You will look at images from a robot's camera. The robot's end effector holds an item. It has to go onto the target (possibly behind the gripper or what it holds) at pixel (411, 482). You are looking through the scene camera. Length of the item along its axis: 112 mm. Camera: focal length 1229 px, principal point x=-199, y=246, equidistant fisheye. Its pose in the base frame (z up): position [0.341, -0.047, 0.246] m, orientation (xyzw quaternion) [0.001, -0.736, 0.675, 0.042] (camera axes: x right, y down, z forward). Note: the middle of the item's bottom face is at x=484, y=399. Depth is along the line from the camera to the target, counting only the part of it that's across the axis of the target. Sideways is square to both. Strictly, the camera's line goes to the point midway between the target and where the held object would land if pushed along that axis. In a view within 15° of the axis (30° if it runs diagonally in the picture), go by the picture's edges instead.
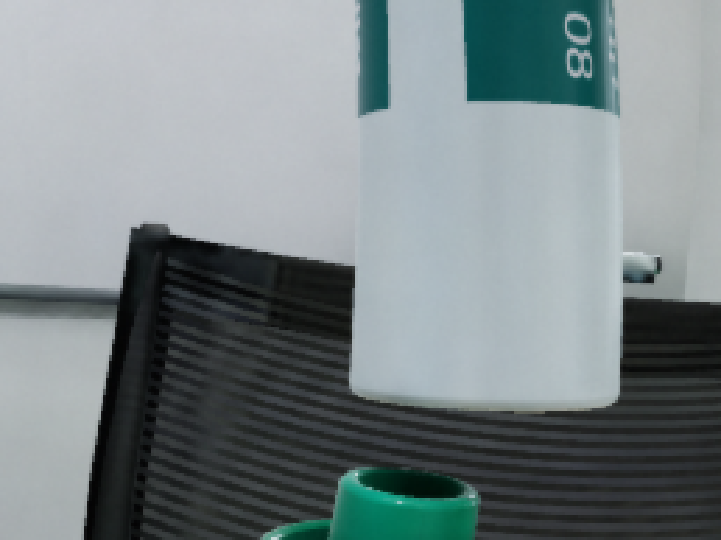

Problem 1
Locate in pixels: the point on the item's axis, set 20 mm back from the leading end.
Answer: x=488, y=89
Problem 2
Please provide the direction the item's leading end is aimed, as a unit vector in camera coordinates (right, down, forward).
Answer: [-0.03, 1.00, -0.02]
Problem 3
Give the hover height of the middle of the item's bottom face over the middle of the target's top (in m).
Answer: 0.0053 m
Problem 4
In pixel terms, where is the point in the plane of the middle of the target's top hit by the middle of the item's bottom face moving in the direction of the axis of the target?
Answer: x=471, y=479
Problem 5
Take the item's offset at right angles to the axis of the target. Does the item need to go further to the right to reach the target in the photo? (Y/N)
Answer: N
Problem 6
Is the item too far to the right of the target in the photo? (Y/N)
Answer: Y
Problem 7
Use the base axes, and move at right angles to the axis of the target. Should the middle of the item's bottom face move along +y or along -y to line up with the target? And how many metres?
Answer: +y, 0.0006 m
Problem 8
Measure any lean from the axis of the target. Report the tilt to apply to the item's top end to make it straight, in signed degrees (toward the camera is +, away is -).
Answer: +4°
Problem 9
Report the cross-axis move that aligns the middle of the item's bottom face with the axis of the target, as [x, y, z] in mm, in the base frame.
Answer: [5.3, 0.6, 0.0]
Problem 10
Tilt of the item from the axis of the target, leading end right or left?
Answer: right
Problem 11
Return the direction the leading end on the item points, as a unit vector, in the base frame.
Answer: [-0.03, 0.11, -0.99]
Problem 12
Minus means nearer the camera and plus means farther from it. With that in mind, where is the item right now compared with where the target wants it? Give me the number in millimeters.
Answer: +3.5 mm
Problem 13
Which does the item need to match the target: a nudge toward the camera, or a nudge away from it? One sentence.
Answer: It needs a nudge toward the camera.
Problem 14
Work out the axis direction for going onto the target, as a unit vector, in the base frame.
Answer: [0.00, 0.00, -1.00]
